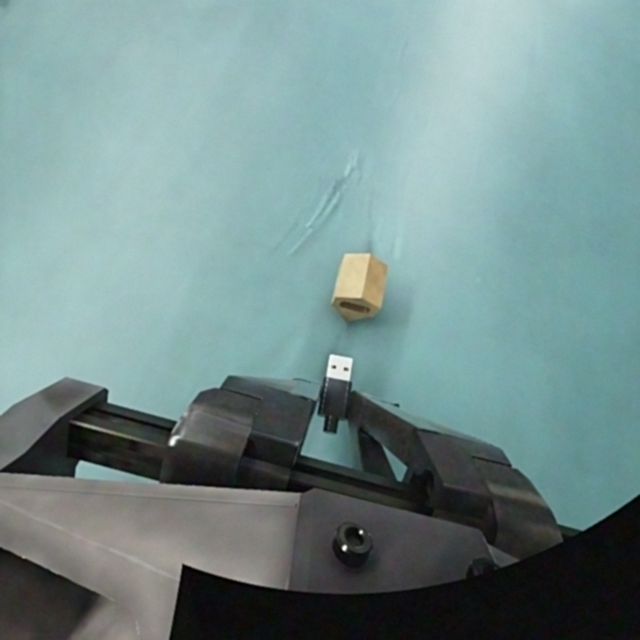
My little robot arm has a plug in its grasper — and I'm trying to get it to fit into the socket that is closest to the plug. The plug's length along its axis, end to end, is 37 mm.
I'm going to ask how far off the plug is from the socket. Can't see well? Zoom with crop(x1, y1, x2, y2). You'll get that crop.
crop(250, 240, 450, 440)
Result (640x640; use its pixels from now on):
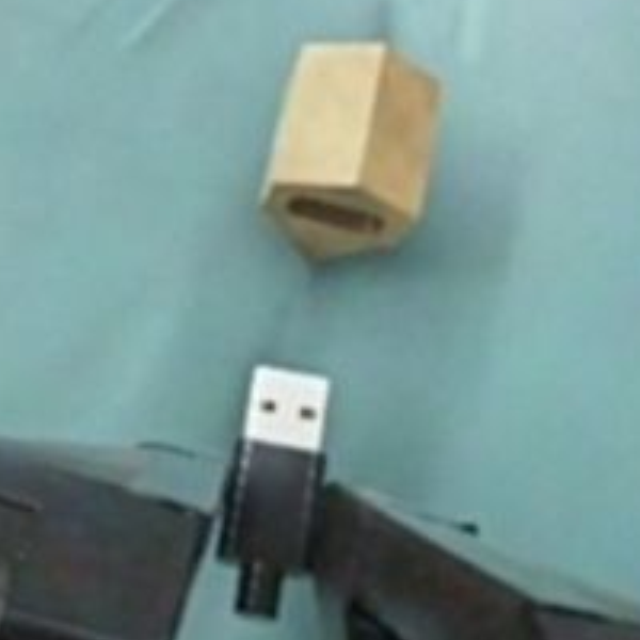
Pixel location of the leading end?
[291, 379]
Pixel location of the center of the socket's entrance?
[335, 216]
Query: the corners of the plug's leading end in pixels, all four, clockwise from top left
[255, 367], [331, 381], [326, 391], [253, 378]
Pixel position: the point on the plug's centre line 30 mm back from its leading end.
[262, 568]
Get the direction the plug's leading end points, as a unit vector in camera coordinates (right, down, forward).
[0.17, -0.86, 0.48]
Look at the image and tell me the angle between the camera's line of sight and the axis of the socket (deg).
68 deg
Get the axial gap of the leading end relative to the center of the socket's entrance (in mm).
31.2 mm
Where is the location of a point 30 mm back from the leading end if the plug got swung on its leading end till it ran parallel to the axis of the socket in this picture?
[251, 571]
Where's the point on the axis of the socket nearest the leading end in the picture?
[299, 389]
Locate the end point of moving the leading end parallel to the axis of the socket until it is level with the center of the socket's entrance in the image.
[329, 201]
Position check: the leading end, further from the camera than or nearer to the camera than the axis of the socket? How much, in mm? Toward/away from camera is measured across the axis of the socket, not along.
nearer, 5.6 mm
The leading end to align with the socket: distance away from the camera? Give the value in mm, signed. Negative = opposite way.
5.6
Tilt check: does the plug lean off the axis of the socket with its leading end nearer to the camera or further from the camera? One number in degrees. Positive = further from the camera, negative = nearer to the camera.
9
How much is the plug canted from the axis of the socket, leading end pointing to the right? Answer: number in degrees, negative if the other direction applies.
-3
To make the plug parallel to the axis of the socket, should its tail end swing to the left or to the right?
left
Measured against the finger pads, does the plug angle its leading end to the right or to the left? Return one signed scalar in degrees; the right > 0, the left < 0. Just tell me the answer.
-3
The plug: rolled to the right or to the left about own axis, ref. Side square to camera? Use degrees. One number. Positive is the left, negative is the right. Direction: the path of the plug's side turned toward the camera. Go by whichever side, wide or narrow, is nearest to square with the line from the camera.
-4
